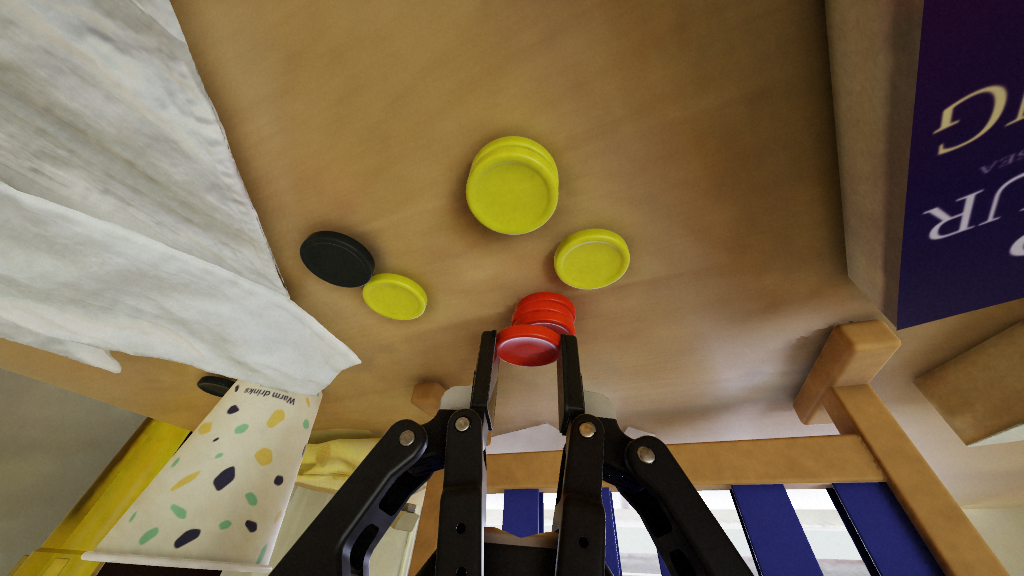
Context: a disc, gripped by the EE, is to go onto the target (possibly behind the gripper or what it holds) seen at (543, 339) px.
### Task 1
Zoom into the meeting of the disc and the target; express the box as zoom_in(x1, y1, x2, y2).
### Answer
zoom_in(410, 240, 600, 430)
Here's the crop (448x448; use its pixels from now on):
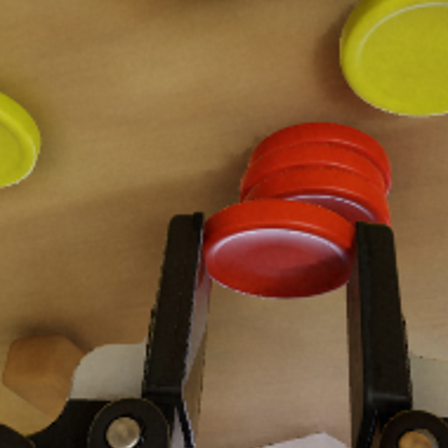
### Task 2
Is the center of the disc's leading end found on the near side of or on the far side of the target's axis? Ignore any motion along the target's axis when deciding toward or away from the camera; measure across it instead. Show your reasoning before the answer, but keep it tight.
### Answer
Leading end at (278,239), target at (315,233)
Gap along the axis ≈ 6.7 mm
Pushed straight on, it lands at (279,211)
Its miss has a component of 21.4 px to the near side
Scale that way ≈ 2.75 px/mm
Offset = 21.4 / 2.75 = 7.8 mm
=> Near side
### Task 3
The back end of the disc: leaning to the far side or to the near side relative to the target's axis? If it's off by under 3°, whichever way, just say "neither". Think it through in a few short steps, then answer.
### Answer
Leading end at (278,239)
10 mm back along its center line: (277,285)
If it were straight, that would be at (277,284)
The difference has a component of 1.9 px to the far side
At about 2.69 px/mm, that's 1.9 / 2.69 = 0.7 mm
Its back end leans asin(0.7 / 10) = 4° that way, so its leading end points to the near side
=> Far side
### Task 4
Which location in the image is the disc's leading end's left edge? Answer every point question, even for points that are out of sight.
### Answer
(199,236)
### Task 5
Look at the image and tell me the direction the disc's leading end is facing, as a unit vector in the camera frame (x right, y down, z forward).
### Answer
[0.07, -0.78, 0.62]
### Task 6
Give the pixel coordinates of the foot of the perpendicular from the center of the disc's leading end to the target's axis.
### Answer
(315,261)
